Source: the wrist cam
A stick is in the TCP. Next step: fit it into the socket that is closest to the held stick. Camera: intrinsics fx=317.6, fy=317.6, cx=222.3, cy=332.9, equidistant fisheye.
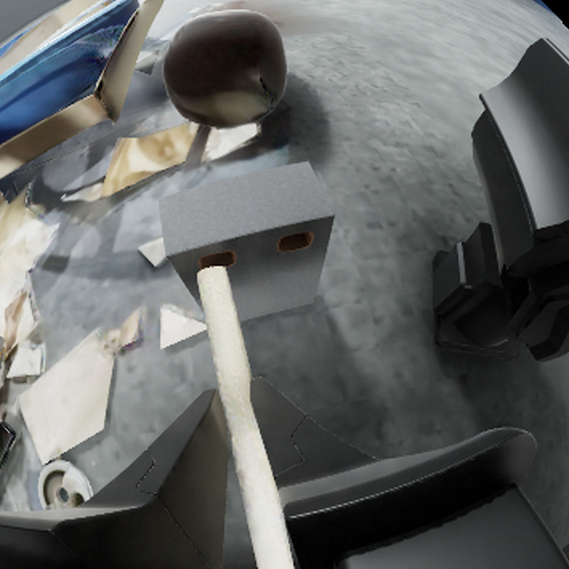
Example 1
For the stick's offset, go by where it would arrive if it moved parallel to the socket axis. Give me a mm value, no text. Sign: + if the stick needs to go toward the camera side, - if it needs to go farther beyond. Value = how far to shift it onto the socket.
-4.1
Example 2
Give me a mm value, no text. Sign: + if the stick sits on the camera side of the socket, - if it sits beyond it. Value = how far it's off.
4.1
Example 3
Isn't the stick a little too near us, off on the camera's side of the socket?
Yes
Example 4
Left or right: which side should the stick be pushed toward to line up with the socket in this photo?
right
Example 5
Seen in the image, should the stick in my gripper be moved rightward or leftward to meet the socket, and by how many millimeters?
Rightward, 3.2 mm
